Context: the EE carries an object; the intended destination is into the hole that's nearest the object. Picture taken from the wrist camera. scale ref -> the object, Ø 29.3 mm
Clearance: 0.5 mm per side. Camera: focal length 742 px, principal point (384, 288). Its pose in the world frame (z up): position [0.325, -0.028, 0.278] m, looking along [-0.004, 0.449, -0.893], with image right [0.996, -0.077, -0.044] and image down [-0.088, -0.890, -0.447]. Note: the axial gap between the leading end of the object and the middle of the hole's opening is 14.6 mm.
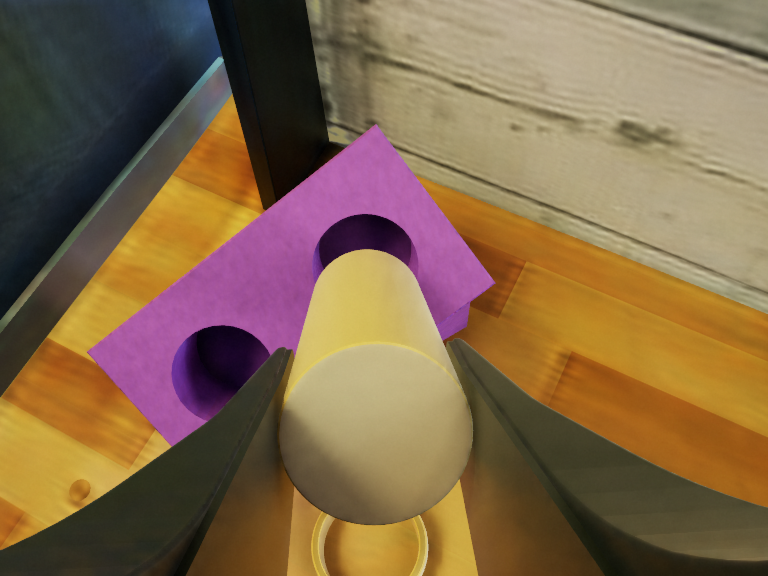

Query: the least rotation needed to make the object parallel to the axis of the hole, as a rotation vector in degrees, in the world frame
[0, -1, 0]

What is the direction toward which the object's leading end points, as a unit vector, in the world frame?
[-0.02, 0.62, -0.78]

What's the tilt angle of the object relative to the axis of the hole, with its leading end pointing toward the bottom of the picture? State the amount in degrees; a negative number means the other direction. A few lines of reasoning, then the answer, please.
Leading end at (367, 303)
50 mm back along its center line: (370, 357)
If it were straight, that would be at (367, 358)
The difference has a component of 1.2 px toward the top of the picture
At about 4.76 px/mm, that's 1.2 / 4.76 = 0.3 mm
Its tail end leans asin(0.3 / 50) = 0° that way
=> 0

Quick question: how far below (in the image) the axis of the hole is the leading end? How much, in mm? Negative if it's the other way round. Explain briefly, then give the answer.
Leading end at (367, 303), hole at (365, 267)
Gap along the axis ≈ 14.6 mm
Pushed straight in, it lands at (366, 291)
Its miss has a component of 24.6 px toward the bottom of the picture
Scale that way ≈ 3.43 px/mm
Offset = 24.6 / 3.43 = 7.2 mm
=> 7.2
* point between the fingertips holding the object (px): (365, 358)
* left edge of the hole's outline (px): (312, 267)
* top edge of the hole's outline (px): (365, 214)
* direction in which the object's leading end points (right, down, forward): [-0.04, -0.20, 0.98]
